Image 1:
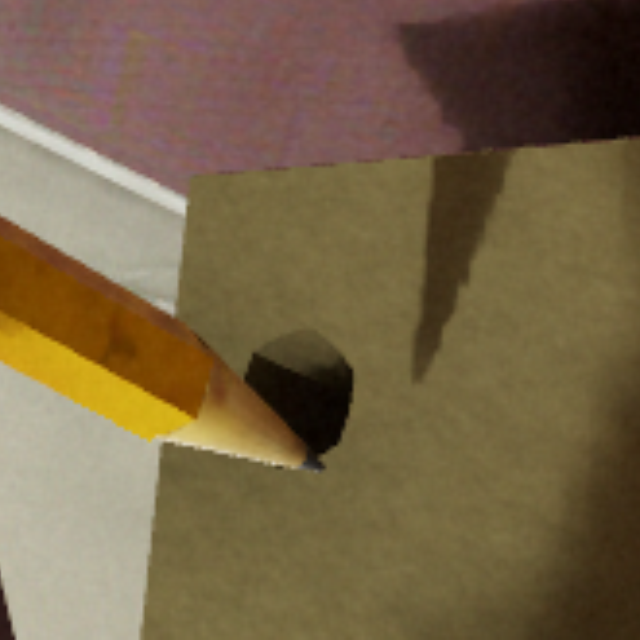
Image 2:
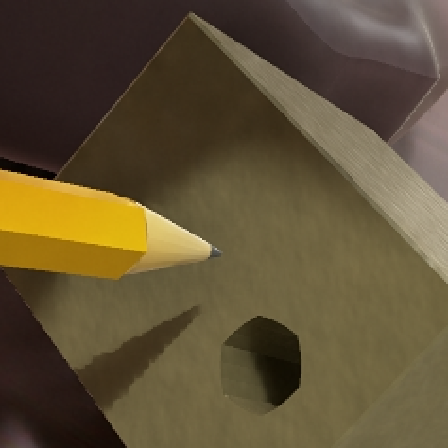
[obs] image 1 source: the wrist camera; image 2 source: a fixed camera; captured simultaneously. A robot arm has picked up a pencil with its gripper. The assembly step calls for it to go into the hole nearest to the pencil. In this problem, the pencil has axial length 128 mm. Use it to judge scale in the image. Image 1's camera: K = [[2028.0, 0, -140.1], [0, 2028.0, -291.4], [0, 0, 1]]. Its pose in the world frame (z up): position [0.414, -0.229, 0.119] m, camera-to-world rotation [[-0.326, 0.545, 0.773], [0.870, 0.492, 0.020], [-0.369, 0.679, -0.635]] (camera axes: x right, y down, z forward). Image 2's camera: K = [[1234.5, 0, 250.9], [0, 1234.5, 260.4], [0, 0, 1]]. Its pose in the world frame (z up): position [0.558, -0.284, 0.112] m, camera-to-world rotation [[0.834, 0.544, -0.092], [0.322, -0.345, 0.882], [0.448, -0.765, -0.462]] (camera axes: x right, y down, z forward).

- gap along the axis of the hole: 7.9 mm
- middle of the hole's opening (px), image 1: (294, 396)
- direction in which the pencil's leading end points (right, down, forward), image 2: [0.54, 0.09, 0.84]
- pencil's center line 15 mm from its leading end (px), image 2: (129, 238)
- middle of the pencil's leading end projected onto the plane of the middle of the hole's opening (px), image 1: (382, 494)
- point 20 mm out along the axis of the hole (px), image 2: (150, 338)
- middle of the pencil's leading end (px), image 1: (321, 467)
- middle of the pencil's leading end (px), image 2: (219, 253)
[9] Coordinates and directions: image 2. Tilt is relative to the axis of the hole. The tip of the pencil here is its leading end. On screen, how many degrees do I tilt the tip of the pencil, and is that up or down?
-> 6.1°, down
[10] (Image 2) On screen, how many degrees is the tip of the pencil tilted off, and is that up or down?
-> 6.1°, up
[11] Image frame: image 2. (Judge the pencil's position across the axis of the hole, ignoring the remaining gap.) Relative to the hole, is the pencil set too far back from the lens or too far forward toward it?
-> Too far back from the lens, 3.8 mm.
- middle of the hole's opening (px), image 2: (259, 365)
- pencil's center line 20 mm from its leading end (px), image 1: (137, 364)
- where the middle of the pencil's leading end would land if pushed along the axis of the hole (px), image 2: (258, 267)
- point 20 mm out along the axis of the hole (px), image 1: (135, 322)
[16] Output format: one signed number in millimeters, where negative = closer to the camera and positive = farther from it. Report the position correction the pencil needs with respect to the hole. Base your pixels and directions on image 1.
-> 9.9
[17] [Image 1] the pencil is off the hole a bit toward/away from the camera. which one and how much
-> toward, 9.9 mm
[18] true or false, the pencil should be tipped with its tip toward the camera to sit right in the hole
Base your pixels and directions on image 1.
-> false
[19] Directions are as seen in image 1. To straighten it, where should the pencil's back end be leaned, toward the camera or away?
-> It should be leaned toward the camera.
